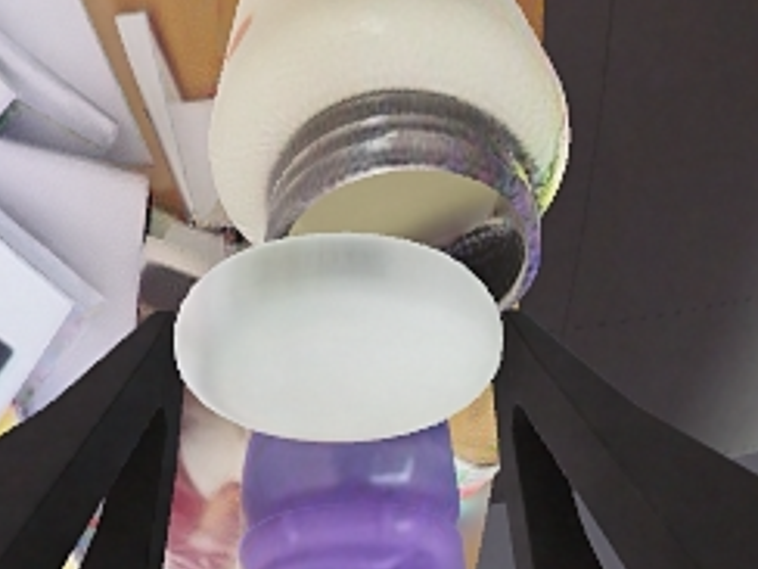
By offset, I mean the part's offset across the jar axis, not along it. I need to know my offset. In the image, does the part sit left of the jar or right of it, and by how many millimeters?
Left of it, 12 mm
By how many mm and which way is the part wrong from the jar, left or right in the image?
12 mm left
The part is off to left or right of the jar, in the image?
Left
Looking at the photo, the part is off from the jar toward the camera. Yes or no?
Yes
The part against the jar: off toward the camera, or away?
toward the camera
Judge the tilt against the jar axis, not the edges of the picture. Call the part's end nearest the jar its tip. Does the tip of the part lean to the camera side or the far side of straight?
It leans to the camera side, by 10°.
